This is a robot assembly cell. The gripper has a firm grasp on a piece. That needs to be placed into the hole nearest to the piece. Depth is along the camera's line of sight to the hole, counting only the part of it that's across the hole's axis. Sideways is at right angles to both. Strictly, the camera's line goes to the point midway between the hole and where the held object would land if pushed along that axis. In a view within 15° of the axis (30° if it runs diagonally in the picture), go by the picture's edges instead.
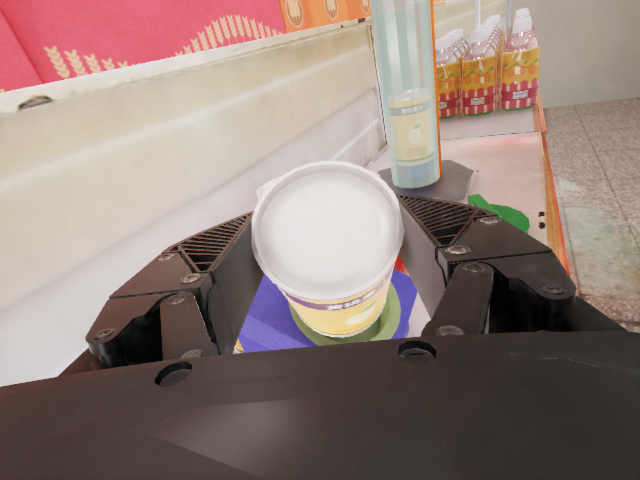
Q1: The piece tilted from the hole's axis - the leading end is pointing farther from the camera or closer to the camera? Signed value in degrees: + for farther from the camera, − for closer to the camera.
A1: 20

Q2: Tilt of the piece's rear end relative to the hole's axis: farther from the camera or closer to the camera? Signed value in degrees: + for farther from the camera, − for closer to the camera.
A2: -20

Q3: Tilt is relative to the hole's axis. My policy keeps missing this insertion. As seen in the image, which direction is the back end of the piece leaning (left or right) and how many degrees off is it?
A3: Left, 8 degrees

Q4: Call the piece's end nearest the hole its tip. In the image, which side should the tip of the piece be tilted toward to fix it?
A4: Left

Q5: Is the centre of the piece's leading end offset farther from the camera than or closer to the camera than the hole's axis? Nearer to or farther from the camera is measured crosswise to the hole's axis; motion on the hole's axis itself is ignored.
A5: Closer

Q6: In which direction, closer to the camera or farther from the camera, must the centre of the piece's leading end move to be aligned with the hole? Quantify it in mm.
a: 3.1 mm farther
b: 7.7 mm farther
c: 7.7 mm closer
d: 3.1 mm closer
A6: b
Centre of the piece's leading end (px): (338, 288)
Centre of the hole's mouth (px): (345, 298)
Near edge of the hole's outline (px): (328, 338)
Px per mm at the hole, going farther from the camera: 1.2
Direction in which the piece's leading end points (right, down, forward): [0.11, 0.41, 0.91]
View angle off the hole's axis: 33 degrees
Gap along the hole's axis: 19.8 mm
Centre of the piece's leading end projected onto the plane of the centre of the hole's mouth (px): (332, 303)
